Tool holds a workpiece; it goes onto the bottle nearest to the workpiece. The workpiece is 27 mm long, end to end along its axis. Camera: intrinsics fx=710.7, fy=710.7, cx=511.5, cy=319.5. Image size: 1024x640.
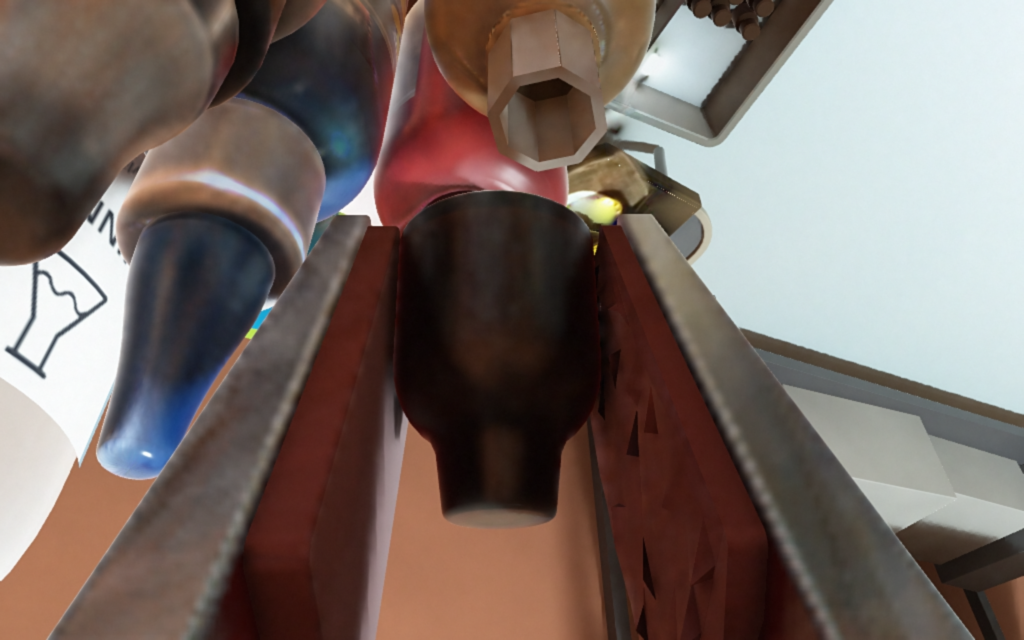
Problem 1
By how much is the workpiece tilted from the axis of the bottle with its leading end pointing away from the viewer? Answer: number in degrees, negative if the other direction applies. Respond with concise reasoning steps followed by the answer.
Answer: If it were straight, the workpiece would be seen about 43° from end-on
It's seen about 57° from end-on
Its rear end leans 57 - 43 = 14° away from the viewer, so its leading end points toward the viewer
So: -14
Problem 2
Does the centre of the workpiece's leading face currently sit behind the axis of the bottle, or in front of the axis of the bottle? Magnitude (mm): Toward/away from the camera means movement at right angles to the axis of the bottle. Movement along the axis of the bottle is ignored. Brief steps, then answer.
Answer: Leading end at [496, 246], bottle at [547, 122]
Gap along the axis ≈ 22.8 mm
Pushed straight on, it lands at [496, 118]
Its miss has a component of 6.3 px toward the viewer
Scale that way ≈ 7.08 px/mm
Offset = 6.3 / 7.08 = 0.9 mm
So: 0.9 mm in front
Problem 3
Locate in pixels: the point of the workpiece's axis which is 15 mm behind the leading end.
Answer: [497, 385]
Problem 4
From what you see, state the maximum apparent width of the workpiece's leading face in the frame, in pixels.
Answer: 193
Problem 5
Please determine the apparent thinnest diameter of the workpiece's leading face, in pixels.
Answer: 106
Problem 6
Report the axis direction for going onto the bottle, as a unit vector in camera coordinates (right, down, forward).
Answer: [-0.01, -0.75, 0.66]
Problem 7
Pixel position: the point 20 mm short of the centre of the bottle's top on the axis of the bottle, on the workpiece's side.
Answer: [557, 231]
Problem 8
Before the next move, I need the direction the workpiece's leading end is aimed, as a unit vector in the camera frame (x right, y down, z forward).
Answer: [-0.01, -0.89, 0.45]
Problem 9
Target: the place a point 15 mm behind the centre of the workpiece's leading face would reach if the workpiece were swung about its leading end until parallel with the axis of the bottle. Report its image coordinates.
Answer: [496, 364]
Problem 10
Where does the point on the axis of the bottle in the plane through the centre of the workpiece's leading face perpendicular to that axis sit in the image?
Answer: [558, 250]
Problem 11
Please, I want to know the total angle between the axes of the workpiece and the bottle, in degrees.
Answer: 14
